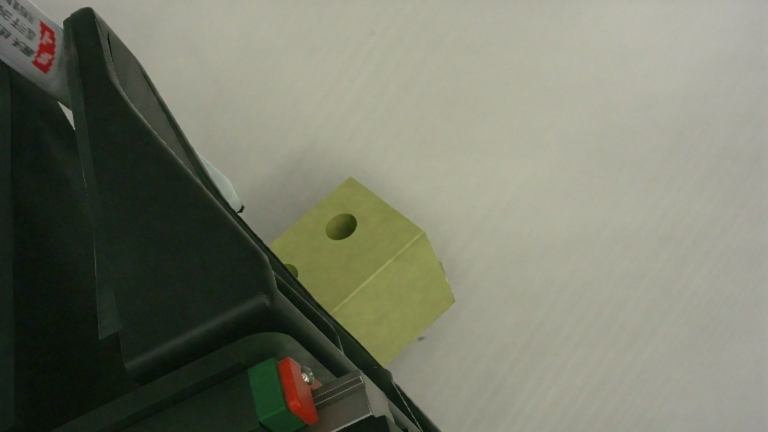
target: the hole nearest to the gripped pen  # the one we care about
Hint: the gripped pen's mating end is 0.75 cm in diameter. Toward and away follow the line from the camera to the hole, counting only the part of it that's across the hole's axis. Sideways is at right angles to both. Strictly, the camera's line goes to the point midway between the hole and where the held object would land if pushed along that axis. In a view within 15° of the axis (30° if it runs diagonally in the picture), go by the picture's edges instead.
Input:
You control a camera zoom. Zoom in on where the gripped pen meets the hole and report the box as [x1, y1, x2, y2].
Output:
[180, 150, 350, 320]
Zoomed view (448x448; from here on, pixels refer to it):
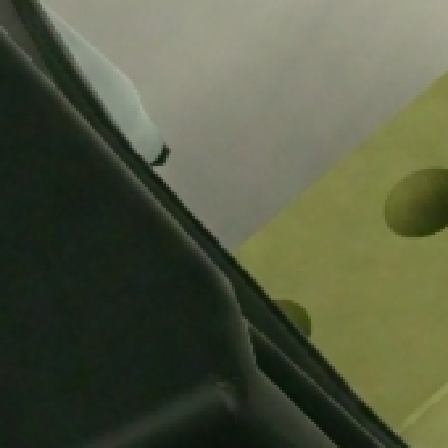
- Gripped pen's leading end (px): [160, 160]
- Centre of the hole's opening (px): [269, 336]
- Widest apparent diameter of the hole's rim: 91 px
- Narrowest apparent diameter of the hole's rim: 66 px
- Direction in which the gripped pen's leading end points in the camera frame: [0.30, 0.35, 0.89]
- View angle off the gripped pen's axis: 34°
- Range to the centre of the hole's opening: 25.4 cm
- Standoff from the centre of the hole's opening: 29.2 mm
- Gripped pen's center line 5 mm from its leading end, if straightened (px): [139, 127]
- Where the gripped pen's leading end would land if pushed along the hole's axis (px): [275, 333]
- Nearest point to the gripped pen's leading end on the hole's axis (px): [154, 164]
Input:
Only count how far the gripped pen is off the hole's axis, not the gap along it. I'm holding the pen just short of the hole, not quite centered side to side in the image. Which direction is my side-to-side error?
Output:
Rightward.
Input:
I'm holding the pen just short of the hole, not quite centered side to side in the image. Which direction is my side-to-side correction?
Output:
Leftward.
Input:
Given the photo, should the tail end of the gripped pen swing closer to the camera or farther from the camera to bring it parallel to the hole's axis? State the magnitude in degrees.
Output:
Farther, 14°
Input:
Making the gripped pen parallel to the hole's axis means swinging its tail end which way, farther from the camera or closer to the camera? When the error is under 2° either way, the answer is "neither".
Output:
Farther
